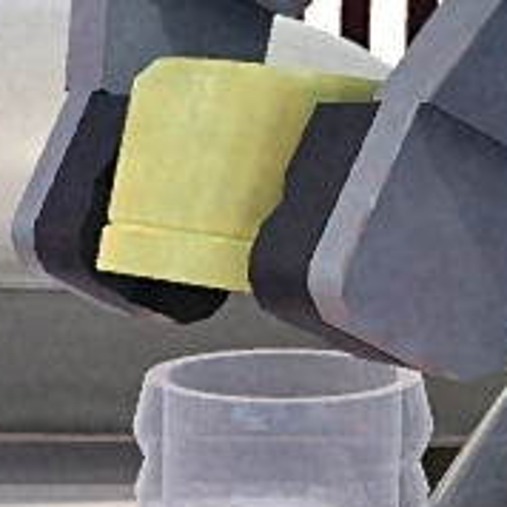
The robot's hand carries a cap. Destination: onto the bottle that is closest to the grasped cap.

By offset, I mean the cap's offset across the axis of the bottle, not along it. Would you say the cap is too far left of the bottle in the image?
Yes

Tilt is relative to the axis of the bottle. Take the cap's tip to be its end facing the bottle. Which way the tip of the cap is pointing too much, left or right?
It points too much to the left.

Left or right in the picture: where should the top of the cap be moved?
Left

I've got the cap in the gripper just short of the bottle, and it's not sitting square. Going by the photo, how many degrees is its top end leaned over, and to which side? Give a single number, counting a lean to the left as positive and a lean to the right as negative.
-9°

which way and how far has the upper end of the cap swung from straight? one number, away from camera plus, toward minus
+10°

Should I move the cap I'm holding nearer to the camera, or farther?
I should move it farther.

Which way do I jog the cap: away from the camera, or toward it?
away
